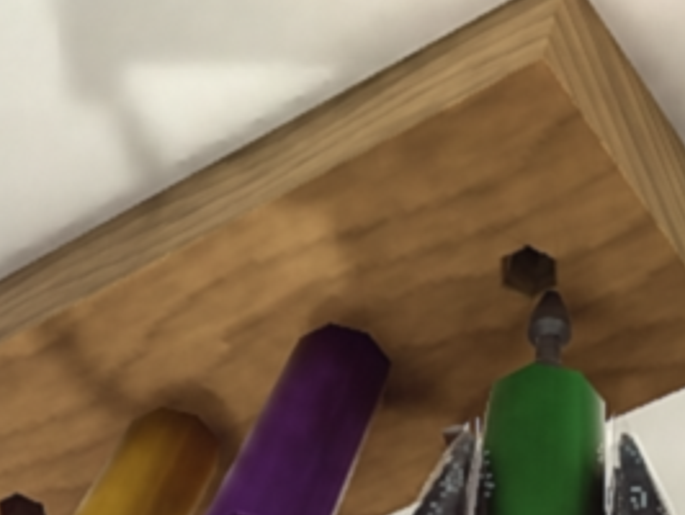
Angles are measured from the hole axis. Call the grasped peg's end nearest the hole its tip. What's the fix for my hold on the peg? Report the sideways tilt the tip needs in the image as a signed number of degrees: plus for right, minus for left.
4.5°
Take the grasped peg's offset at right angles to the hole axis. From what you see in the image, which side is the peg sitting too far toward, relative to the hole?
The right
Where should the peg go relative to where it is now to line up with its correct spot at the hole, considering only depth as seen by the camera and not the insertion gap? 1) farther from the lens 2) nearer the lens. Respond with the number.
2
